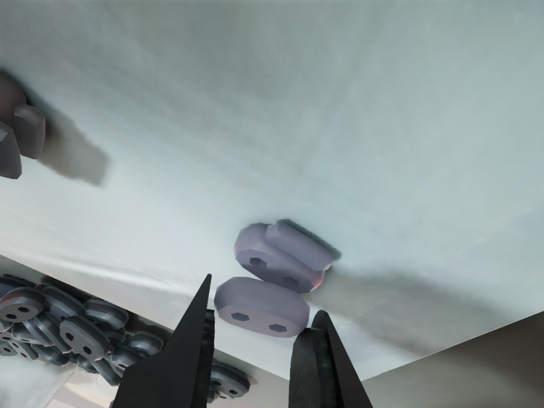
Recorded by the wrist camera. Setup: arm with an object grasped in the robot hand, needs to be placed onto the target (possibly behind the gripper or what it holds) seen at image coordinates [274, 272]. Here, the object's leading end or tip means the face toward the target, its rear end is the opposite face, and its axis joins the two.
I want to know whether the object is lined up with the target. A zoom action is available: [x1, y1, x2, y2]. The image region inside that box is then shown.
[160, 190, 340, 370]
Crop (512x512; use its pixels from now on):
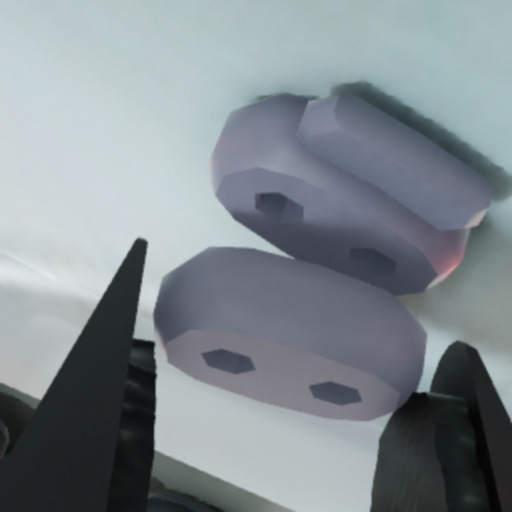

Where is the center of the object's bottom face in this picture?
[298, 295]

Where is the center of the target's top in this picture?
[326, 234]

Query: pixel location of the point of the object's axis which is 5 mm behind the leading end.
[287, 351]

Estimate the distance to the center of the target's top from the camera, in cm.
10.6 cm

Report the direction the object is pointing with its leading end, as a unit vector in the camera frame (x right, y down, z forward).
[0.16, -0.79, 0.60]

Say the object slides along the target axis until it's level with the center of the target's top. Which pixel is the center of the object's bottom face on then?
[307, 267]

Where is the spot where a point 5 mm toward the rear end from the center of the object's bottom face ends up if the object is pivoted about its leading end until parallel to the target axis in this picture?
[279, 350]

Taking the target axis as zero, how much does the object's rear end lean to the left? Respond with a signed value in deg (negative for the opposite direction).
-8

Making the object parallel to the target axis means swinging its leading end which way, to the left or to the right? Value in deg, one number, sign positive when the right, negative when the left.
8

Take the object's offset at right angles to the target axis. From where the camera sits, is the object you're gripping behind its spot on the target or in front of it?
Behind

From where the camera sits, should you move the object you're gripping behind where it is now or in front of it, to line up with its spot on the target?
In front
